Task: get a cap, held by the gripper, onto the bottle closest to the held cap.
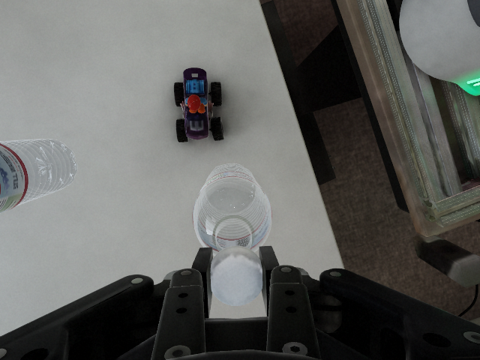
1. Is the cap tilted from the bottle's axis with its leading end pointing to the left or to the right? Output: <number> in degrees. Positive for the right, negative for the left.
+1

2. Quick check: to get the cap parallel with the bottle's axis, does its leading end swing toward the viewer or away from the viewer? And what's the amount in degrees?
Toward, 4°

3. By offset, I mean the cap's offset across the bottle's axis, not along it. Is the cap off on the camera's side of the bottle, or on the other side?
the other side

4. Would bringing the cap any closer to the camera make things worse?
No
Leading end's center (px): (236,271)
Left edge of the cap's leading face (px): (209,273)
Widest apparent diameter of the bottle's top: 37 px
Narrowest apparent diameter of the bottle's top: 34 px
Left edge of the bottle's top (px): (215,242)
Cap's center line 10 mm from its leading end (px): (236,279)
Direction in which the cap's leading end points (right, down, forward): [-0.03, -0.09, 1.00]
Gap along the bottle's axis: 27 mm
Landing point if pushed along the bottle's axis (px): (234,251)
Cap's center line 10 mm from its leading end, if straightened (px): (236,280)
